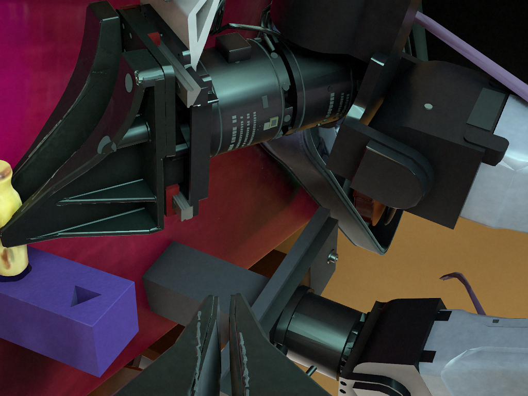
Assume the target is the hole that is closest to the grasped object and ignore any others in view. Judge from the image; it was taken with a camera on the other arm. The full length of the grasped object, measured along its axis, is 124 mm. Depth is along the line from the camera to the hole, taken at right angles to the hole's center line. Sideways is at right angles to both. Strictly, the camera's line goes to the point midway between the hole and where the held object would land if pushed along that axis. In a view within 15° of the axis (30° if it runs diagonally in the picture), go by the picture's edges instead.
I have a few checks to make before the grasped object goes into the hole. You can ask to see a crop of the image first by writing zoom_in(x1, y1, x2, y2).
zoom_in(0, 170, 170, 340)
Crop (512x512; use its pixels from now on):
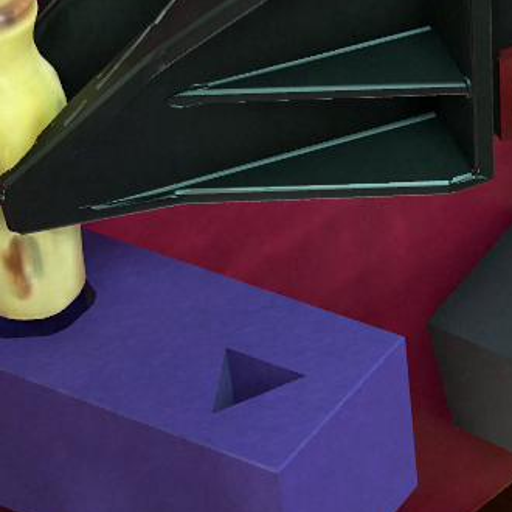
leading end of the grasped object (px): (34, 288)
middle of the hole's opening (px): (36, 302)
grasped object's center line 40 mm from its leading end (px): (4, 121)
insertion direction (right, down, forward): [-0.05, 0.84, 0.54]
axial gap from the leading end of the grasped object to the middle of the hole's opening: 6.7 mm
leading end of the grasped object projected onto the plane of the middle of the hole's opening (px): (41, 317)

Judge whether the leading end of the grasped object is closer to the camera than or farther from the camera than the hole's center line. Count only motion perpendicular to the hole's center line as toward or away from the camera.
closer

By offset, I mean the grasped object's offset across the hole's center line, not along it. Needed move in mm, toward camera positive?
-4.7 mm

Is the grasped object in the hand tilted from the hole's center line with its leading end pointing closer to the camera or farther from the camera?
farther

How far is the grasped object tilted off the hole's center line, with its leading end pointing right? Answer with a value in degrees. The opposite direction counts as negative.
-2

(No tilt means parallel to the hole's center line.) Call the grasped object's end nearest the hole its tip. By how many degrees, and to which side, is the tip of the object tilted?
2° to the left
